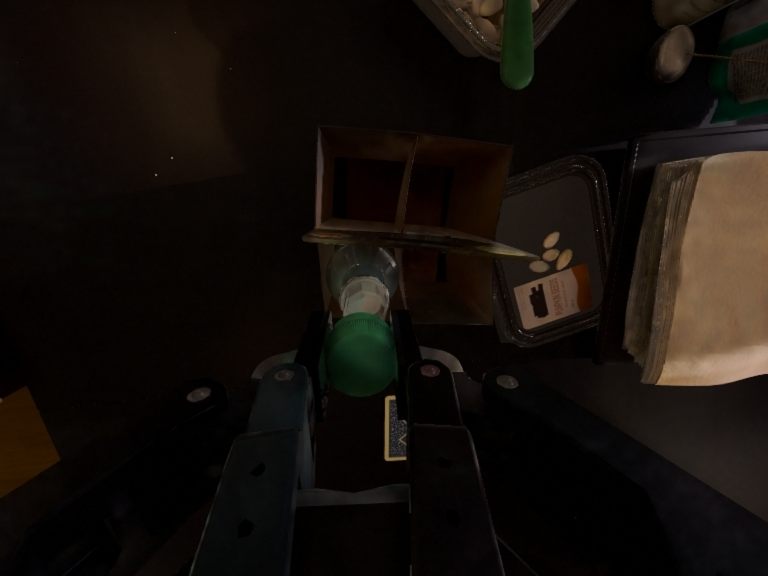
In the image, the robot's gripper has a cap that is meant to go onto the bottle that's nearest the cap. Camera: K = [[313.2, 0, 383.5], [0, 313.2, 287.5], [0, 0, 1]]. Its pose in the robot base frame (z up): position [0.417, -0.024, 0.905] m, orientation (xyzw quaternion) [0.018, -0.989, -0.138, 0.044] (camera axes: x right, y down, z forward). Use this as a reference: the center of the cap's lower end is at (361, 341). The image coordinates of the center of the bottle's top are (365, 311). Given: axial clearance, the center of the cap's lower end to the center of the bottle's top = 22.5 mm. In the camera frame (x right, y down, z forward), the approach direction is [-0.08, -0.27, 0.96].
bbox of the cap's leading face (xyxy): [329, 311, 393, 369]
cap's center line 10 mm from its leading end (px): (361, 353)
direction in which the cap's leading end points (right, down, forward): [-0.06, -0.28, 0.96]
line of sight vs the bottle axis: 20.3°
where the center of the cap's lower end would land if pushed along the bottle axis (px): (360, 320)
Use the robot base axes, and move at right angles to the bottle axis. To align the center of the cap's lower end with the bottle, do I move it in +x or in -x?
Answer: -x
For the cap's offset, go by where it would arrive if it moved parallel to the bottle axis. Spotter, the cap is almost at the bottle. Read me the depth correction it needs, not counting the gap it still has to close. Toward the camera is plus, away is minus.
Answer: +4 mm
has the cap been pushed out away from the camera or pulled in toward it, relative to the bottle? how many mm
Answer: pushed out away from the camera, 4 mm
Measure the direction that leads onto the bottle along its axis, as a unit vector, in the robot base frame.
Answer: [0.00, 0.00, -1.00]
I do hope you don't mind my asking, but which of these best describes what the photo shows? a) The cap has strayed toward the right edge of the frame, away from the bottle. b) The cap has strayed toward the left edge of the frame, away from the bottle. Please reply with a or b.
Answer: b
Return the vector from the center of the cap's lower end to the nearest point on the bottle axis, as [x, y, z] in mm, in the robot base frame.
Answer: [-2.0, -4.1, 0.0]
